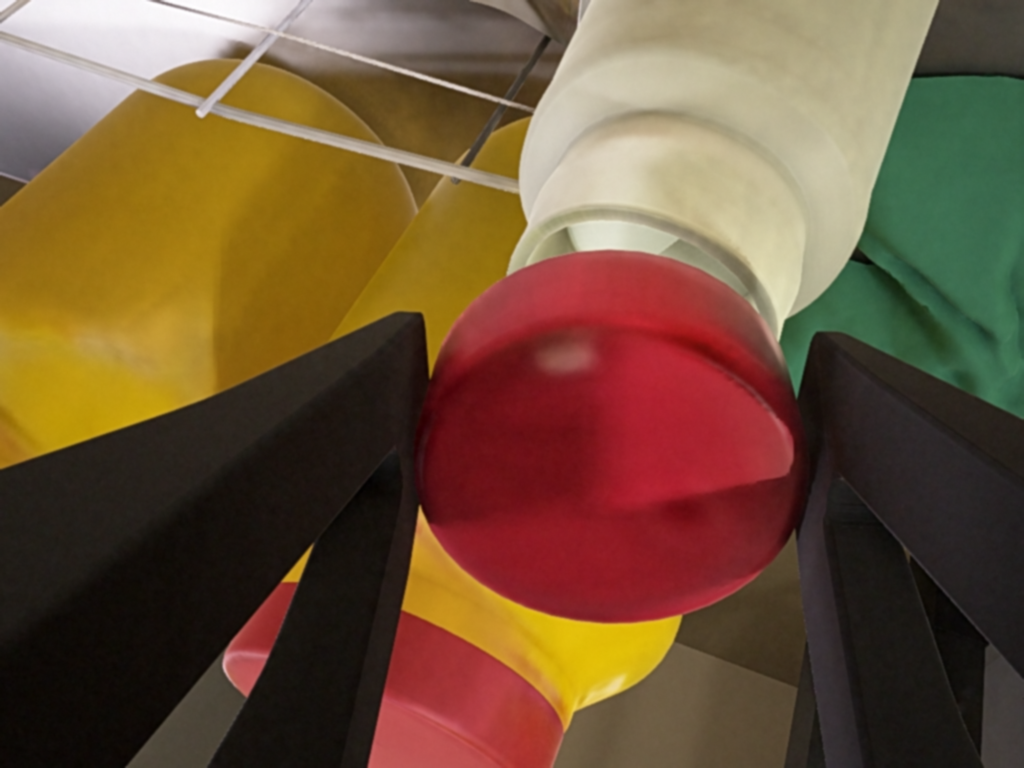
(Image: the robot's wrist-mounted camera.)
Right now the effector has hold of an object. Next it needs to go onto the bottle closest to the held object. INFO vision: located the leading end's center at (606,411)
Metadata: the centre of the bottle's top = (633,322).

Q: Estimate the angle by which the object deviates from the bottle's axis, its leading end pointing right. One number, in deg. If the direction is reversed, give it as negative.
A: -12

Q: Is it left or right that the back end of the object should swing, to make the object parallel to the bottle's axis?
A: left

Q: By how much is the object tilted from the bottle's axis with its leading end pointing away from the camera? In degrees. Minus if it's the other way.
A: 20

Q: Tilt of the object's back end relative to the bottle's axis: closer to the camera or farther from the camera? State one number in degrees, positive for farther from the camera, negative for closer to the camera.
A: -20
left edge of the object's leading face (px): (434,364)
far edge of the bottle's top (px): (602,401)
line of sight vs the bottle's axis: 47 degrees
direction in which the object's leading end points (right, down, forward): [0.10, -0.55, 0.83]
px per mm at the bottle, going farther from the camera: 5.8
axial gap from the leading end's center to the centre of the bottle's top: 14 mm
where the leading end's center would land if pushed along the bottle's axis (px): (640,325)
